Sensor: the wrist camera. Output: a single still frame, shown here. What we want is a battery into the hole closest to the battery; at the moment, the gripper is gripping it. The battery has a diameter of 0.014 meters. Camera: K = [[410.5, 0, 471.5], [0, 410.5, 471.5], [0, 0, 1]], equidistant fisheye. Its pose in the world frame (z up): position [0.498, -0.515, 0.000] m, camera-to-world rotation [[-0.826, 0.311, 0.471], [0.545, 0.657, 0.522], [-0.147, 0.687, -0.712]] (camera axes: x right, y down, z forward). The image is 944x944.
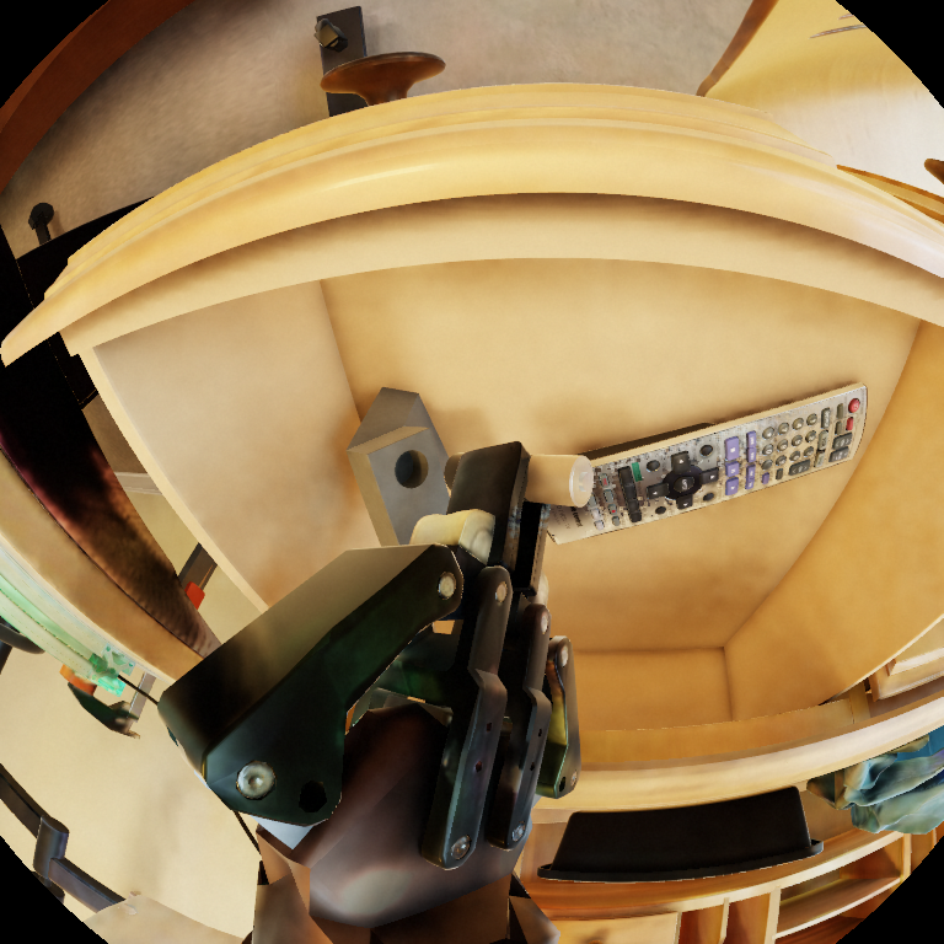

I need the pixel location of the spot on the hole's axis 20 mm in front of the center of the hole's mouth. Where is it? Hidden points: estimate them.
(440, 475)
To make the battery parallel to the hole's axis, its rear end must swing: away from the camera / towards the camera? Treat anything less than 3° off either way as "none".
towards
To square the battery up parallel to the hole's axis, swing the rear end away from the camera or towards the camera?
towards
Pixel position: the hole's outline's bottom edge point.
(408, 488)
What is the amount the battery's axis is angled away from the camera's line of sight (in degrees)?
45
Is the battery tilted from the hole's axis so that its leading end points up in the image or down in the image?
down
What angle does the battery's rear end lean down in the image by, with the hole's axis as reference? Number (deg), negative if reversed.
-5
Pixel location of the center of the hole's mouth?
(412, 469)
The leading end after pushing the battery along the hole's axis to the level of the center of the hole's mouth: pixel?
(420, 465)
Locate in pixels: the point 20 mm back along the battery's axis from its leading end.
(503, 476)
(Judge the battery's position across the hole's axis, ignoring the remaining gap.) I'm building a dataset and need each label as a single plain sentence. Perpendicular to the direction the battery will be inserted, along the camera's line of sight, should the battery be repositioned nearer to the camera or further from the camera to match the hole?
It should be repositioned nearer to the camera.
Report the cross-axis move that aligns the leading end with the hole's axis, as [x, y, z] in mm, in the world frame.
[1.8, -1.7, 2.9]
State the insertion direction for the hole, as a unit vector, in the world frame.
[0.84, 0.00, -0.54]
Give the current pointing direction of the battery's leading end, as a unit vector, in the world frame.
[0.91, -0.07, -0.41]
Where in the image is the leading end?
(458, 473)
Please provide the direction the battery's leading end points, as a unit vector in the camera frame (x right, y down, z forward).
[-0.73, -0.05, 0.68]
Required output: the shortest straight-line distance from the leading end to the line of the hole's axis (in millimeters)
3.8
